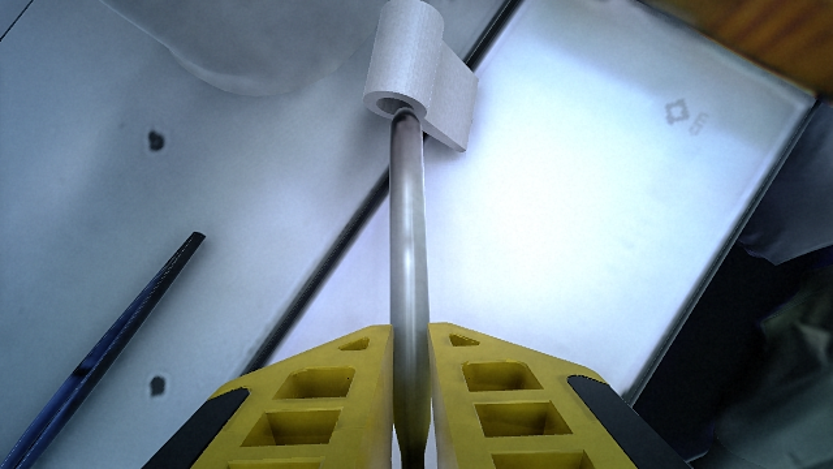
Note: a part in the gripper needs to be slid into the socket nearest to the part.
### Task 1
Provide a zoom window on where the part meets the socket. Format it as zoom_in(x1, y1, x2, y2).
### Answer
zoom_in(330, 40, 490, 200)
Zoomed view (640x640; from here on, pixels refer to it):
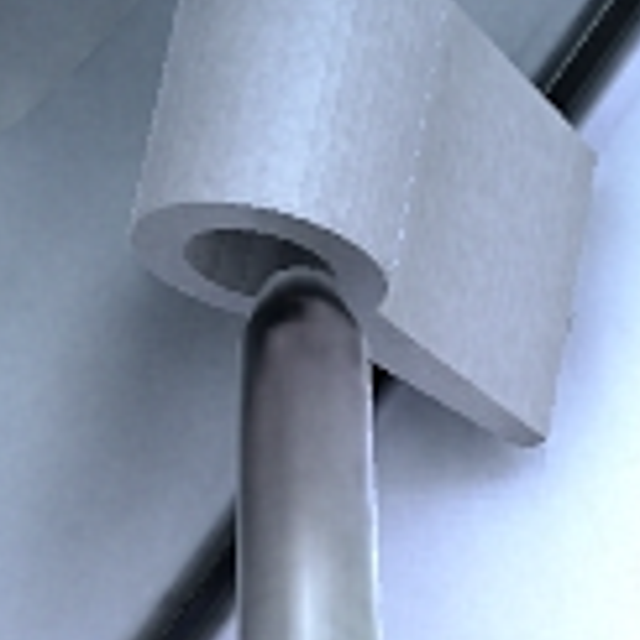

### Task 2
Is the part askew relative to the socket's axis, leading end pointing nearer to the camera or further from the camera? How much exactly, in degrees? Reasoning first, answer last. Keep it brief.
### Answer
If it were straight, the part would be seen about 67° from end-on
It's seen about 49° from end-on
Its back end leans 67 - 49 = 18° nearer to the camera, so its leading end points further from the camera
Final answer: further, 18°

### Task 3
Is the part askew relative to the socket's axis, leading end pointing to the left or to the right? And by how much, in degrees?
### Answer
left, 9°

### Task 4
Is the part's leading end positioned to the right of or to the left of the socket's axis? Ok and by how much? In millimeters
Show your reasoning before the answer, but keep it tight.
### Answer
Leading end at (301, 295), socket at (260, 266)
Gap along the axis ≈ 1.5 mm
Pushed straight in, it lands at (305, 275)
Its miss has a component of 46.1 px to the right
Scale that way ≈ 13.52 px/mm
Offset = 46.1 / 13.52 = 3.4 mm
Final answer: right, 3.4 mm

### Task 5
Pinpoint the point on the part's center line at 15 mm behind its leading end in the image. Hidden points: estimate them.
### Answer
(305, 460)

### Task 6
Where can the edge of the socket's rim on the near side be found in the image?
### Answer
(265, 232)

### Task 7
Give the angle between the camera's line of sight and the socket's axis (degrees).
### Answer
66°

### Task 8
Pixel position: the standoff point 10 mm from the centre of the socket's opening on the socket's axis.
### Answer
(234, 392)

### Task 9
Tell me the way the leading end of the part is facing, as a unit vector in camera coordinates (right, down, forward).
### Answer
[-0.03, -0.91, 0.42]

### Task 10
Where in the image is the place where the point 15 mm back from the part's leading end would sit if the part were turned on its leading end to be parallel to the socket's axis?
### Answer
(263, 485)

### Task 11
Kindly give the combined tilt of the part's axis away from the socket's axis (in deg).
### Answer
21°
